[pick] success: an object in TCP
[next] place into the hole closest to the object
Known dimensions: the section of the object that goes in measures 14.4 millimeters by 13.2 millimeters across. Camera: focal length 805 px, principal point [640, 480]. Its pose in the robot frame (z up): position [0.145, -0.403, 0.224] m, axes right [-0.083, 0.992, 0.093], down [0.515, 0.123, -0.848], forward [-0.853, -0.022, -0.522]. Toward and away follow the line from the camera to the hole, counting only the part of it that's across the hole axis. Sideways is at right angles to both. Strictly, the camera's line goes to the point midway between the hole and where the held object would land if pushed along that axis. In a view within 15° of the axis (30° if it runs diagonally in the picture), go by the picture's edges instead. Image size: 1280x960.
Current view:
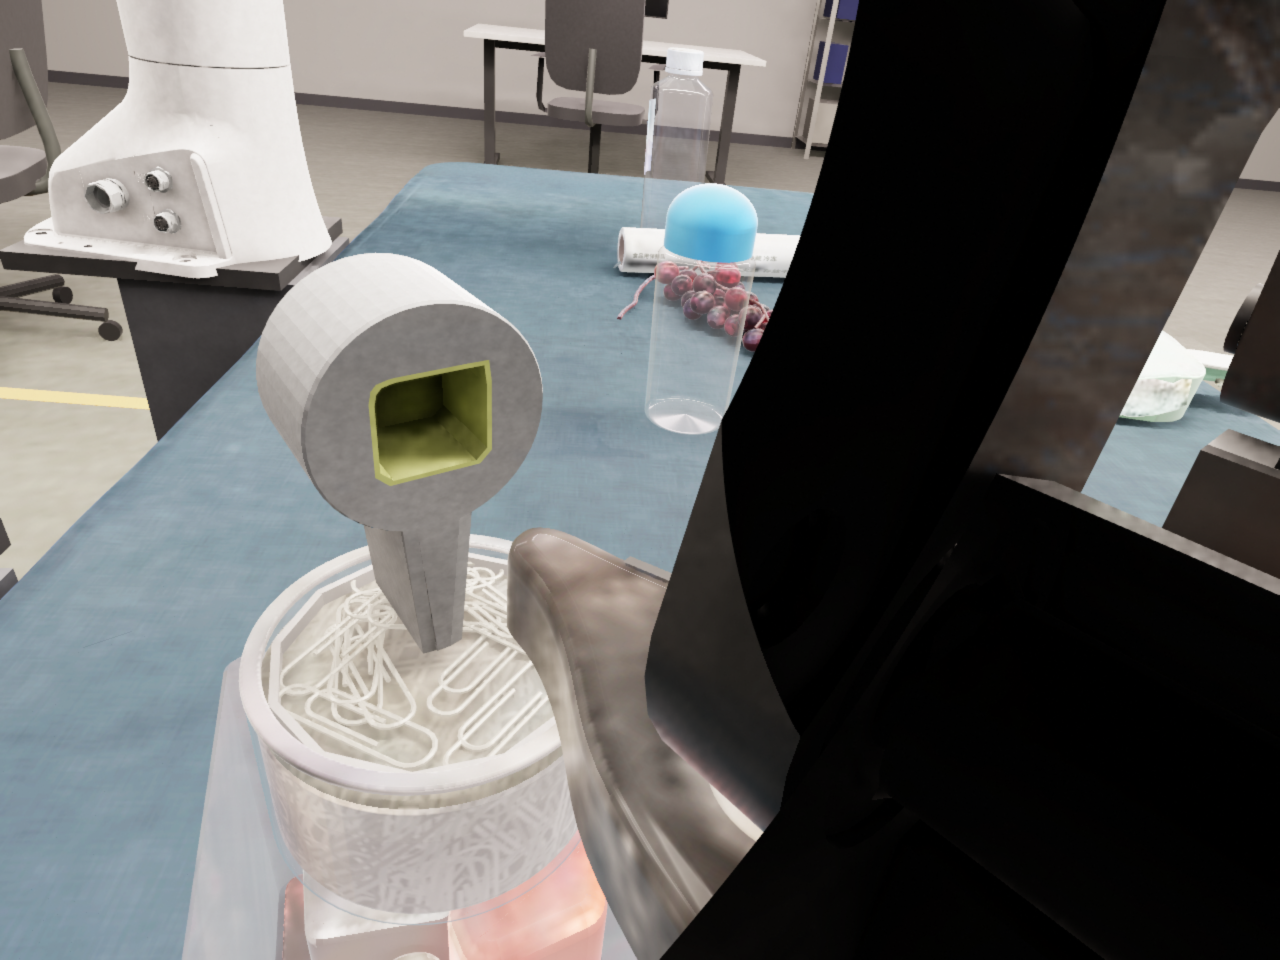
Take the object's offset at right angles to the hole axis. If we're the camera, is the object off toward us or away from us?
away from us
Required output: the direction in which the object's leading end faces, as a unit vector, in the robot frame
[-0.70, -0.71, -0.03]
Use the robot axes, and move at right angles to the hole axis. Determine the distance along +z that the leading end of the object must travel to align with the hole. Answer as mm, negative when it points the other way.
6
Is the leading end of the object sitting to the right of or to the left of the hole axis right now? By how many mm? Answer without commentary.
4 mm left
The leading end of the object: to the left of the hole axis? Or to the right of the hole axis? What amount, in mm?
4 mm left
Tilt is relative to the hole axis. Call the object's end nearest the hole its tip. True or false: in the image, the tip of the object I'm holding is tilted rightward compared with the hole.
False
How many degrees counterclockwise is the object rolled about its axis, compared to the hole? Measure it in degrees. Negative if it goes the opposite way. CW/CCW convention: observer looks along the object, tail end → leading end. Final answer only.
-1
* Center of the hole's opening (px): [434, 424]
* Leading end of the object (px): [522, 569]
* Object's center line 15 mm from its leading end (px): [599, 637]
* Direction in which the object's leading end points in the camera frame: [-0.65, -0.42, 0.63]
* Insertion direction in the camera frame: [-0.58, -0.47, 0.66]
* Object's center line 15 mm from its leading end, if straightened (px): [590, 645]
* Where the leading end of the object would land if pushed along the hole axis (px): [424, 460]
